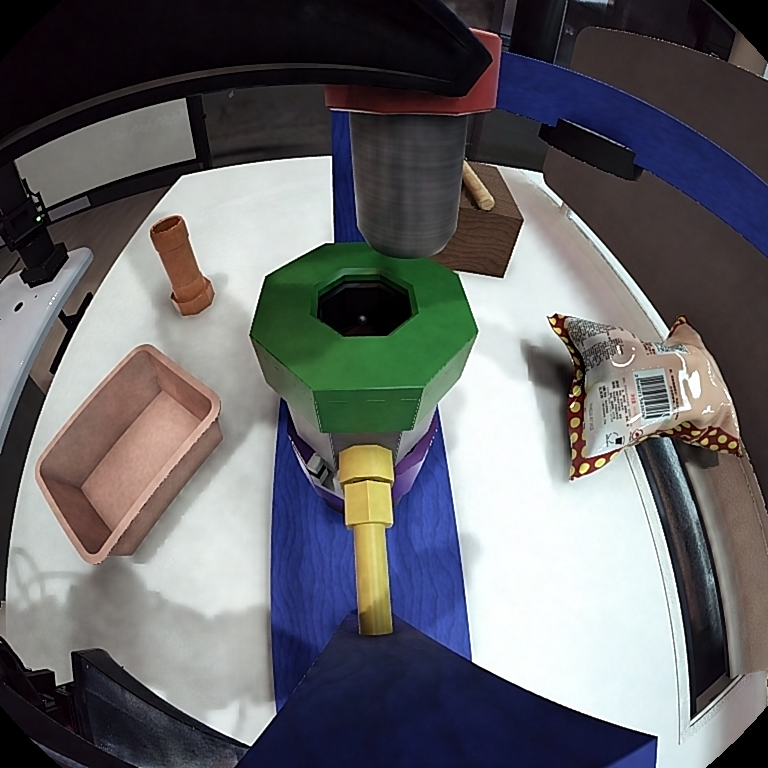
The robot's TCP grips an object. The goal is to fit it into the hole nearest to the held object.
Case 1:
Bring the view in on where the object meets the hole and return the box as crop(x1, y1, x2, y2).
crop(240, 20, 580, 360)
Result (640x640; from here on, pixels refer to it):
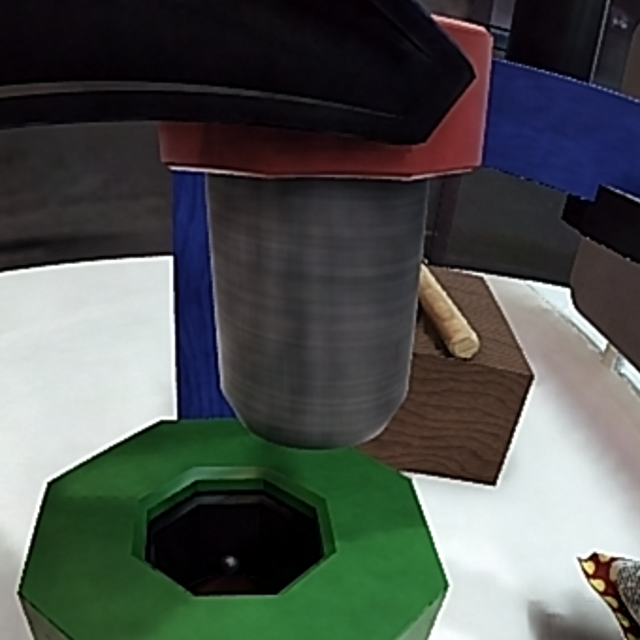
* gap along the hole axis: 18 mm
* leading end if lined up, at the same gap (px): (236, 422)
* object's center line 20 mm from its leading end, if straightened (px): (329, 277)
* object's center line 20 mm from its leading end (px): (316, 276)
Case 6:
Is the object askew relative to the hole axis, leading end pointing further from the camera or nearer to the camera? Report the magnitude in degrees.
0°
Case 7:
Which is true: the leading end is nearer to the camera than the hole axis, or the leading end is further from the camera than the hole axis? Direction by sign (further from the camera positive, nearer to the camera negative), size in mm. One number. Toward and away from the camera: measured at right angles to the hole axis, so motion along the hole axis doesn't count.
5
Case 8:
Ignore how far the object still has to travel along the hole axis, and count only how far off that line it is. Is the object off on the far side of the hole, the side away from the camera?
Yes
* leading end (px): (313, 410)
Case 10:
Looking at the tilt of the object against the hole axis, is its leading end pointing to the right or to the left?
right
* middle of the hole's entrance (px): (233, 523)
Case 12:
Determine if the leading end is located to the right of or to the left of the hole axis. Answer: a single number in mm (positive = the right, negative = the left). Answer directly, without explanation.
10
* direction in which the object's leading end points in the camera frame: [0.02, 0.57, 0.82]
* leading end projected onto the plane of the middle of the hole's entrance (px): (301, 508)
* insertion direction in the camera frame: [-0.06, 0.56, 0.82]
